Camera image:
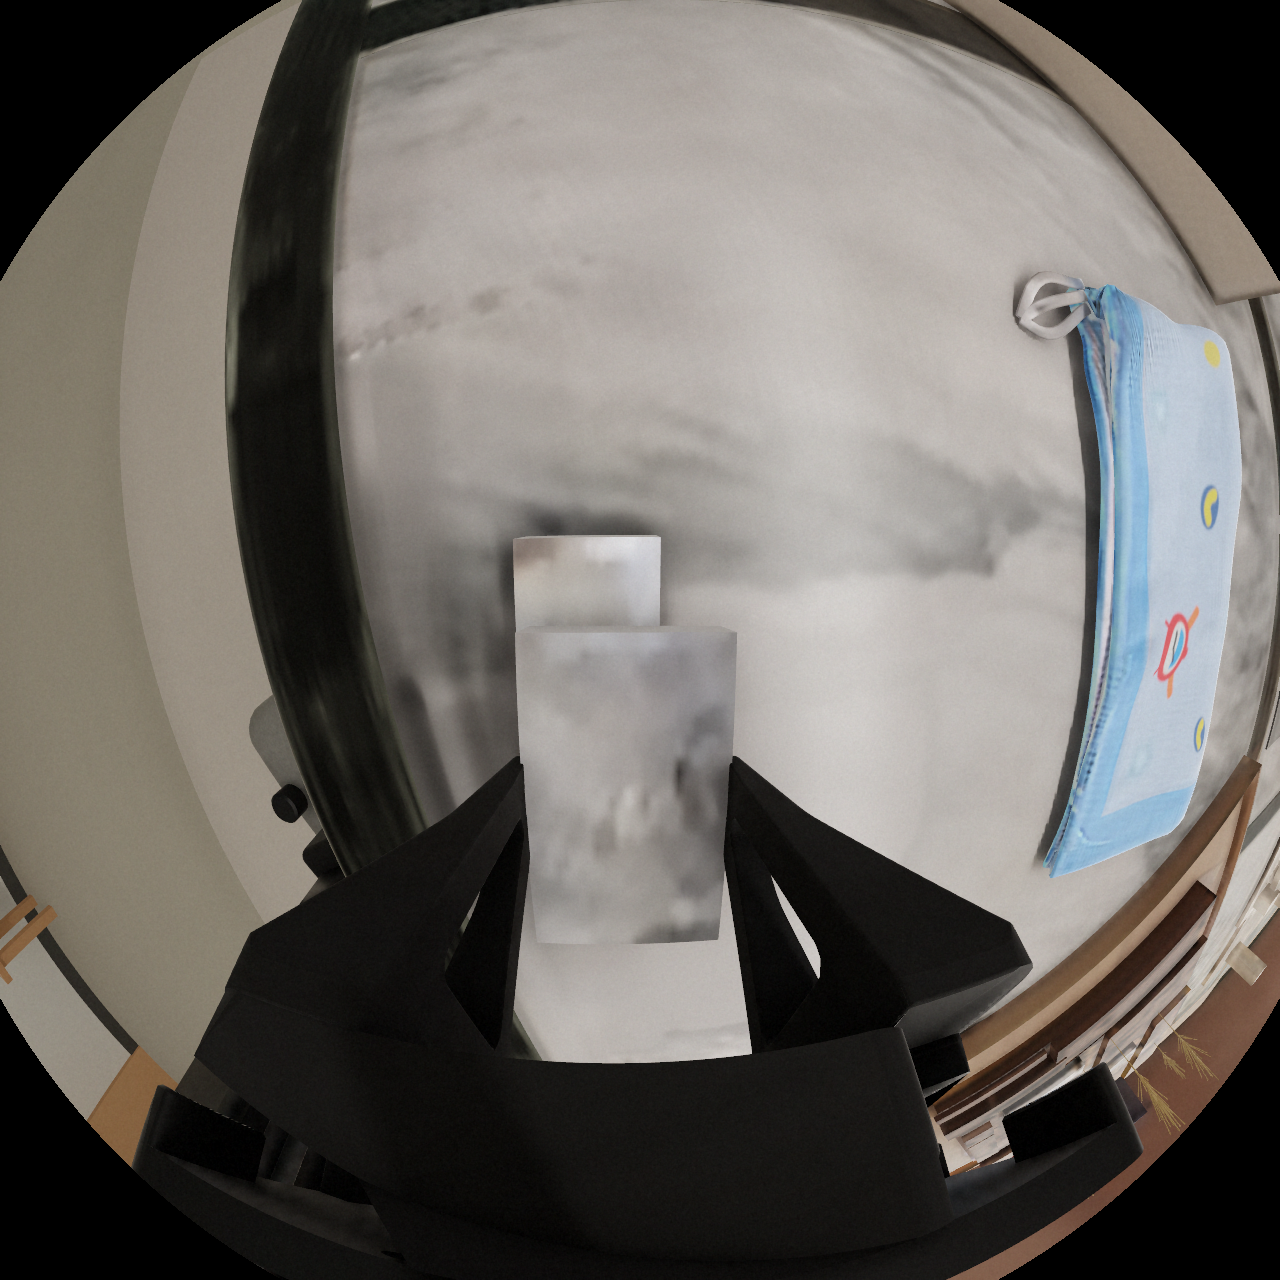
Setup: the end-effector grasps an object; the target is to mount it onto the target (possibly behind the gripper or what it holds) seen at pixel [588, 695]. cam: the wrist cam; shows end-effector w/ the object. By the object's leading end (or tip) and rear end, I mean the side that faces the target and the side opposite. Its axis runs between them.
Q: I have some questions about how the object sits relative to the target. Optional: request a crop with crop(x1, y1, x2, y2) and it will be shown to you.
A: crop(150, 350, 880, 1080)
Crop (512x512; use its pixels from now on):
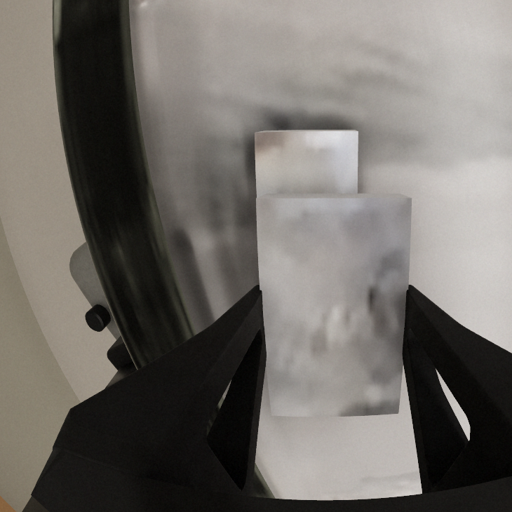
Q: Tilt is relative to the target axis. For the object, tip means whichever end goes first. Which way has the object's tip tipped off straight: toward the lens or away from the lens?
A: Away from the lens, by 7°.
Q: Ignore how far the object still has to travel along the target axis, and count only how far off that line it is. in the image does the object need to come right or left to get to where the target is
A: left
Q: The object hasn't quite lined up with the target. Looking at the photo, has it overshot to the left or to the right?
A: It has overshot to the right.
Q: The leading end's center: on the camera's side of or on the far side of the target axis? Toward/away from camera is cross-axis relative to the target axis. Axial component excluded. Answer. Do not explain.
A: Far side
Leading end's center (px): [333, 302]
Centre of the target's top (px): [307, 242]
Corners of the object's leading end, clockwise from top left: [266, 193], [400, 193], [391, 387], [277, 388]
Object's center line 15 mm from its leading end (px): [334, 319]
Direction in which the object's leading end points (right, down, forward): [-0.04, -0.11, 0.99]
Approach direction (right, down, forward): [-0.04, -0.23, 0.97]
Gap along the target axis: 7.7 mm
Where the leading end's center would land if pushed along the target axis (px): [333, 292]
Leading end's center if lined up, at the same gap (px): [306, 250]
